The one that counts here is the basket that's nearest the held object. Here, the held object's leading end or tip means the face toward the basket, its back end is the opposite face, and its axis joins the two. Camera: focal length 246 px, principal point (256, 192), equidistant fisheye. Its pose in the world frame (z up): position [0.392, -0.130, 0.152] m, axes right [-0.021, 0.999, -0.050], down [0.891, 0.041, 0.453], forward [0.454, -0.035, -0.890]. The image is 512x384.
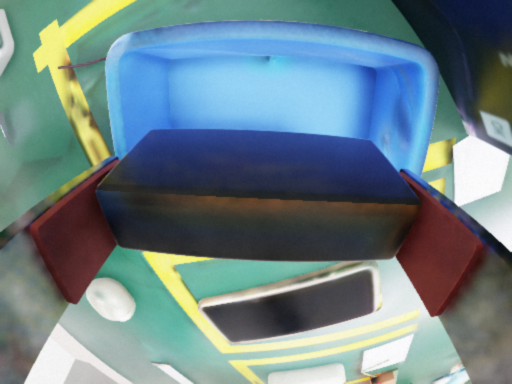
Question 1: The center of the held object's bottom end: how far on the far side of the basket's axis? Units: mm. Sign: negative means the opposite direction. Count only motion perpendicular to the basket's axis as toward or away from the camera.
+4
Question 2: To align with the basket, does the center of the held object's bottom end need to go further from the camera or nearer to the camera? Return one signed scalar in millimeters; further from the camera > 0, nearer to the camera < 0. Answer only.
-4
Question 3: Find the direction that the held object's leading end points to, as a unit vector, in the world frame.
[-0.15, -0.03, -0.99]
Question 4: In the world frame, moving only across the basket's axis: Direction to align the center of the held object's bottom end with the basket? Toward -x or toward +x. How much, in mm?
4 mm -x
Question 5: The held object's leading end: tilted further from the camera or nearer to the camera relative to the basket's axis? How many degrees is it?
8.7° nearer
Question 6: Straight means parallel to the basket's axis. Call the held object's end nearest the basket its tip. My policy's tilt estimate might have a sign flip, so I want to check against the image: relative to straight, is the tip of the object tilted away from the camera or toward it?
The tip is tilted toward the camera.
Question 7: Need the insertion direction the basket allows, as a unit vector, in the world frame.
[0.00, 0.00, -1.00]
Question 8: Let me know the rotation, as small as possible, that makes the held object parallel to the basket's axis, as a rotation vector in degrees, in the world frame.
[1, -9, 0]
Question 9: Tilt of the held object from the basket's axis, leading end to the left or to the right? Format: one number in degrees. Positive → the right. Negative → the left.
-1.5
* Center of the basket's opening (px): (272, 143)
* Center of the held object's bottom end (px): (260, 156)
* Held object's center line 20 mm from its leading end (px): (259, 185)
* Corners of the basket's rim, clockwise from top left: (115, 49), (431, 63), (393, 233), (139, 222)
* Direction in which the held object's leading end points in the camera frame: [0.03, -0.58, 0.81]
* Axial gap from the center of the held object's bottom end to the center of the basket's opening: 6 mm
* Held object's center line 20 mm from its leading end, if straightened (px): (258, 177)
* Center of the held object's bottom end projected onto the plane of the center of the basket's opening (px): (260, 152)
